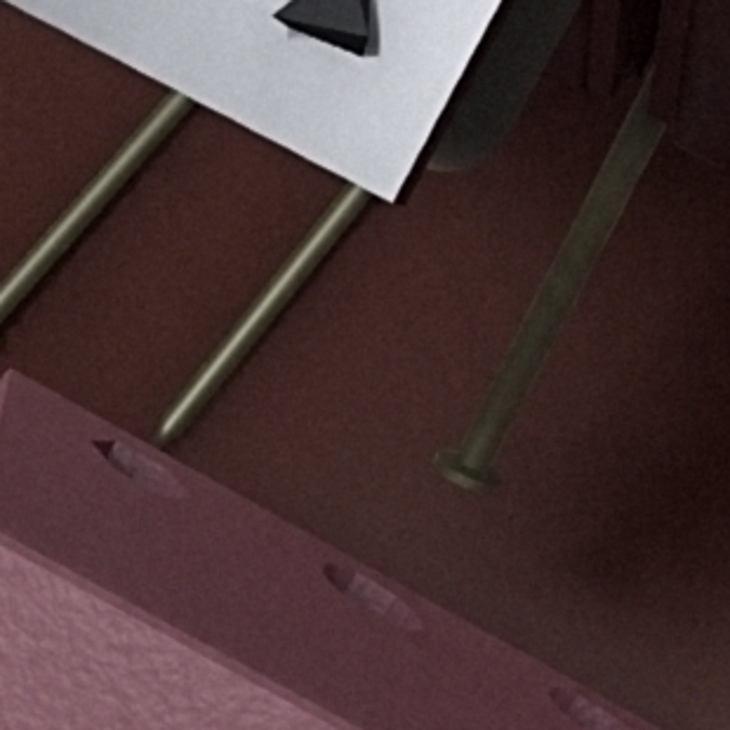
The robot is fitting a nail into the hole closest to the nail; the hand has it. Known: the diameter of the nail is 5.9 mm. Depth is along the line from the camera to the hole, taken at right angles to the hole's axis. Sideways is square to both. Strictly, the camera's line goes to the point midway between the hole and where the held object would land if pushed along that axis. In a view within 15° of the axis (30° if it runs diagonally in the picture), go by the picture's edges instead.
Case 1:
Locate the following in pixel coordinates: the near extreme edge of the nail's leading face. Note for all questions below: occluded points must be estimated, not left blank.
(459, 485)
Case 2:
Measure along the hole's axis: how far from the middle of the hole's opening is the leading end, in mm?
12 mm
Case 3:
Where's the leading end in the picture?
(465, 475)
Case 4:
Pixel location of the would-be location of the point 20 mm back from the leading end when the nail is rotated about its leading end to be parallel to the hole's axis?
(600, 272)
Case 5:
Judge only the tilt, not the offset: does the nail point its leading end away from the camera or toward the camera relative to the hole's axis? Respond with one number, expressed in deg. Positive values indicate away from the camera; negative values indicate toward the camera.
9
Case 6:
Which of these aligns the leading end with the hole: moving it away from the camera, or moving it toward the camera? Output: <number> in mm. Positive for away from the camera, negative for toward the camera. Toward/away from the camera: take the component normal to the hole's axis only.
-4
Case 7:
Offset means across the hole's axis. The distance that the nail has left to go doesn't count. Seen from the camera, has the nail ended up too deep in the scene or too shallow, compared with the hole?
Too deep
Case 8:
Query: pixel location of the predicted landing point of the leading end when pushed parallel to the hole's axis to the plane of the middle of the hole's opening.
(386, 593)
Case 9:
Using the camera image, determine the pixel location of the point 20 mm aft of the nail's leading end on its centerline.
(573, 264)
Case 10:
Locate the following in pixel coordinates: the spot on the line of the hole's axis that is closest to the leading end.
(451, 476)
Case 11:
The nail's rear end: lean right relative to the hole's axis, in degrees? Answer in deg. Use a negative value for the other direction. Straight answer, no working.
-6
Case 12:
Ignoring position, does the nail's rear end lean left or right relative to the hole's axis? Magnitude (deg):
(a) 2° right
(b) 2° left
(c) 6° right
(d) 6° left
d
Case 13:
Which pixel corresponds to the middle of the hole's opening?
(372, 597)
